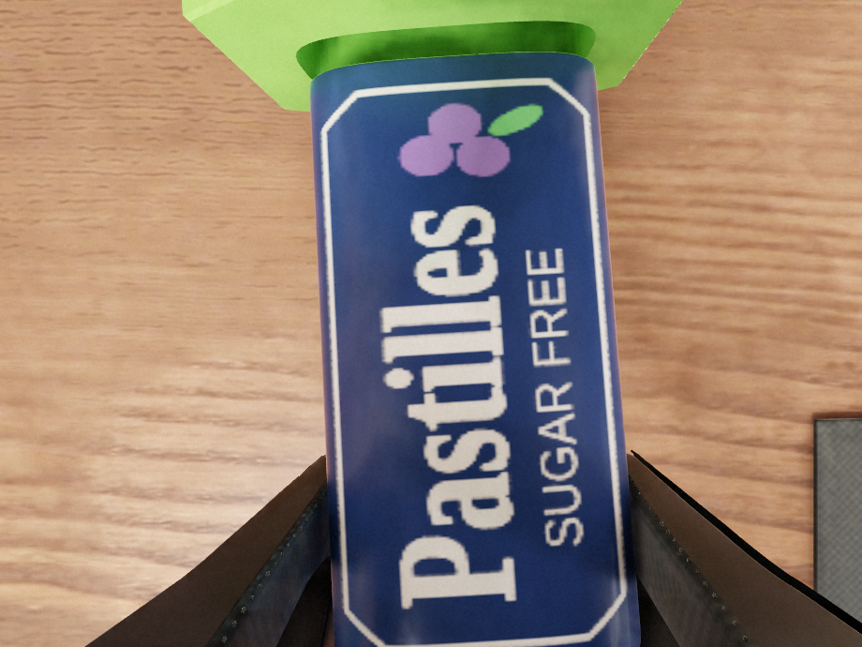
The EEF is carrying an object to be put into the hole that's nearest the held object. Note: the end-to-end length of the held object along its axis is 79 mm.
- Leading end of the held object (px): (452, 86)
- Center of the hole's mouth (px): (447, 60)
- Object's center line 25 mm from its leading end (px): (463, 252)
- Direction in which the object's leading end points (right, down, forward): [-0.06, -1.00, 0.07]
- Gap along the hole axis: 3.3 mm
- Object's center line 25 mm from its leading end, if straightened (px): (464, 253)
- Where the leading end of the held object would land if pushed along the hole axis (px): (451, 63)

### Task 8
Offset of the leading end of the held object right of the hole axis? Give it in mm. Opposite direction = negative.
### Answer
+0.6

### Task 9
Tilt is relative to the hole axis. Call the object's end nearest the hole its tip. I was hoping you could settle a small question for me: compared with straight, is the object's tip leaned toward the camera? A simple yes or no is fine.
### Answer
No

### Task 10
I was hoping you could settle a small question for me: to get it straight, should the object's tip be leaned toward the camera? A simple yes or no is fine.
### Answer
Yes

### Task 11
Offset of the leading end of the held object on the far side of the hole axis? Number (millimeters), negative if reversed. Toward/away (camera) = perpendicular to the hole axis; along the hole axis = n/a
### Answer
+1.6

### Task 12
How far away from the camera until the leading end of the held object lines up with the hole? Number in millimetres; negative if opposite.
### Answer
-1.6
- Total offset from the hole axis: 1.7 mm
